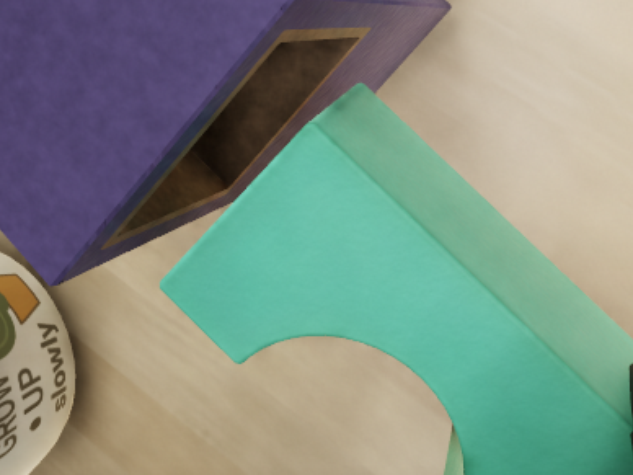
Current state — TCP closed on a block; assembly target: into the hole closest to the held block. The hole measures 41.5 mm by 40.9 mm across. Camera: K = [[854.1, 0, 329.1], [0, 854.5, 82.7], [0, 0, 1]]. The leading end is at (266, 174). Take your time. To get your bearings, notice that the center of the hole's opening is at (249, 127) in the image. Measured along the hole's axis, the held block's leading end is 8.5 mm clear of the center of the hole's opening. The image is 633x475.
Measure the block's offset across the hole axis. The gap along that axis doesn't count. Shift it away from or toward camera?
Away
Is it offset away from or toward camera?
Toward
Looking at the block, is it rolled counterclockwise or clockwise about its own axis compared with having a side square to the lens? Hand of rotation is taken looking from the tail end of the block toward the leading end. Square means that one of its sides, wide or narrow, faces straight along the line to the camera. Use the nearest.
Counterclockwise
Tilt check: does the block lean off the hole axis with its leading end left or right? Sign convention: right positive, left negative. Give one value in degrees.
-1
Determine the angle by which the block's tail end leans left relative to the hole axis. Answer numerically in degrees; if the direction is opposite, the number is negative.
-1
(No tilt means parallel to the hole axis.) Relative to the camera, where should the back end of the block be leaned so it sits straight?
Toward the camera
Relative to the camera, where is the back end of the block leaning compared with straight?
Away from the camera
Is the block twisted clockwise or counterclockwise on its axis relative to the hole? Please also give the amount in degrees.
1° counterclockwise
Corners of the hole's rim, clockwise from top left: (279, 42), (360, 36), (228, 188), (116, 236)
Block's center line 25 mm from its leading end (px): (375, 279)
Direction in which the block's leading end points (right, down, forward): [-0.72, -0.69, 0.06]
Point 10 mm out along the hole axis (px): (289, 168)
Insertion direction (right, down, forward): [-0.70, -0.69, 0.19]
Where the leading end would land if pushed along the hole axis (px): (231, 138)
